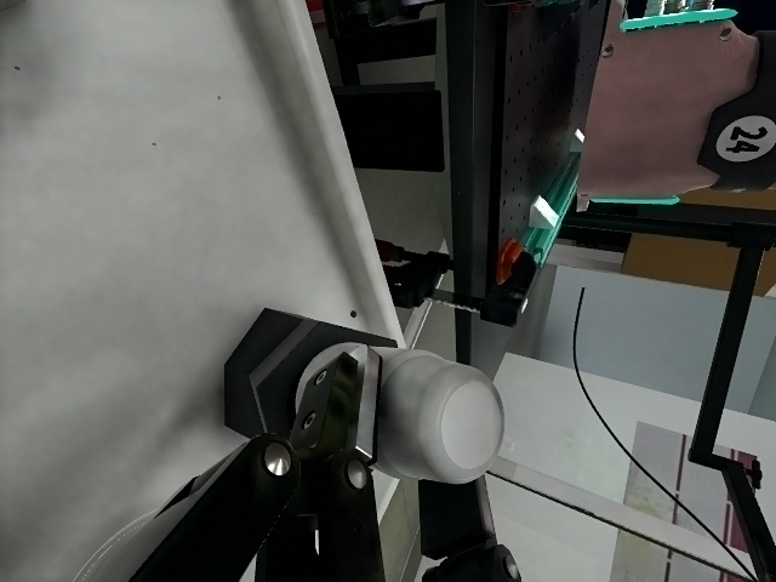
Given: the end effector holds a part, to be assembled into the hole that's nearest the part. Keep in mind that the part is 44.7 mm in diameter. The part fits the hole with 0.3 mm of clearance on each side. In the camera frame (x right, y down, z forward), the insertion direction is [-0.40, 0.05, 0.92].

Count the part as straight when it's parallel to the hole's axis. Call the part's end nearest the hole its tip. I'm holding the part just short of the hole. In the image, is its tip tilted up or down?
Down
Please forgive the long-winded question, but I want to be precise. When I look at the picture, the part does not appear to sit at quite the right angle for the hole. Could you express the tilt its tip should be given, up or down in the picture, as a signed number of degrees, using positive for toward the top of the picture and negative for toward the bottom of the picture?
+5°
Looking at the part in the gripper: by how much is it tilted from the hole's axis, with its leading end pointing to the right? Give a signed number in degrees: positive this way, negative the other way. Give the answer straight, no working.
-10
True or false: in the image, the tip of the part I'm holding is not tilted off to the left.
False
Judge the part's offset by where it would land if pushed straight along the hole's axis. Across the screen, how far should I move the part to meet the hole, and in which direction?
1.0 mm to the left
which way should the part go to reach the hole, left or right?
left
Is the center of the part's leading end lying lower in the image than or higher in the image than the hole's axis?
Higher
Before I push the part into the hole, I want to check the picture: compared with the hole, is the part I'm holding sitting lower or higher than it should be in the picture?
higher
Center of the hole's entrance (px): (342, 403)
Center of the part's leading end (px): (347, 397)
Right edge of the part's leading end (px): (393, 392)
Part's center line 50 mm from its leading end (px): (423, 414)
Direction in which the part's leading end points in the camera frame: [-0.54, 0.12, 0.83]
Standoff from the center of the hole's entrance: 3.9 mm
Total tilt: 11 deg
